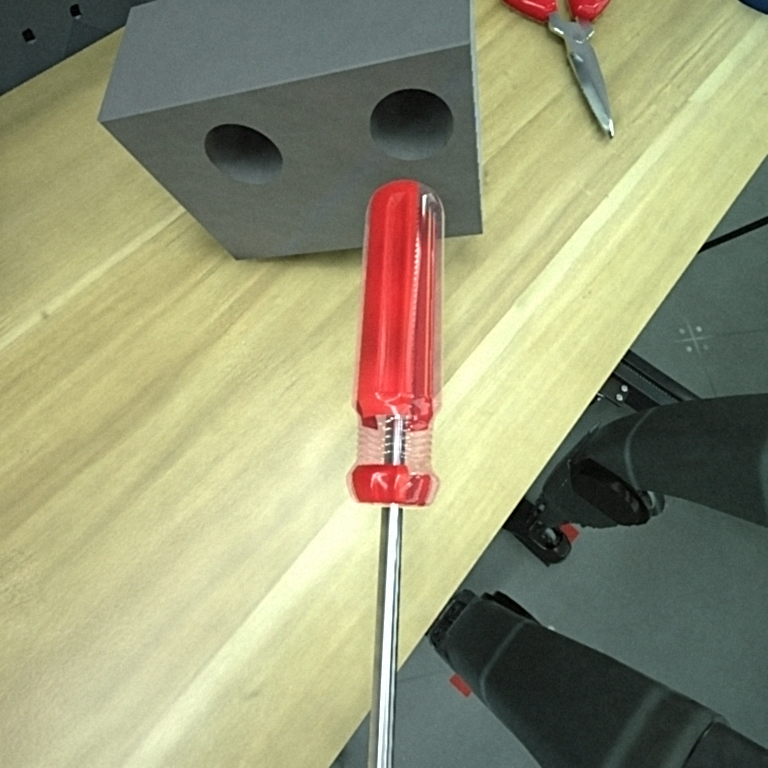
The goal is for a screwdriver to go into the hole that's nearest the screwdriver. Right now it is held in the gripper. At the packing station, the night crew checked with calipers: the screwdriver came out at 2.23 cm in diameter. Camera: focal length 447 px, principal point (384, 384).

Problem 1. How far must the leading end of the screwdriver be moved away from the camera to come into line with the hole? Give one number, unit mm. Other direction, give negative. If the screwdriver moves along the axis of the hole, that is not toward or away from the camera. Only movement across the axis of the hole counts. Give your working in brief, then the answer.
Leading end at (405, 199), hole at (411, 127)
Gap along the axis ≈ 18.7 mm
Pushed straight in, it lands at (407, 148)
Its miss has a component of 20.5 px further from the camera
Scale that way ≈ 2.82 px/mm
Offset = 20.5 / 2.82 = 7.3 mm
Answer: -7.3
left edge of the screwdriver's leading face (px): (373, 198)
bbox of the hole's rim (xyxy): [369, 88, 453, 160]
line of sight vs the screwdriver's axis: 50°
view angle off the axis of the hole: 43°
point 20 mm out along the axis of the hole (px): (409, 185)
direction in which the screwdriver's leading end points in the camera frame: [0.05, -0.95, 0.30]
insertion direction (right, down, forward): [0.05, -0.95, 0.30]
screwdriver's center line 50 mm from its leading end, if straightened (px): (398, 363)
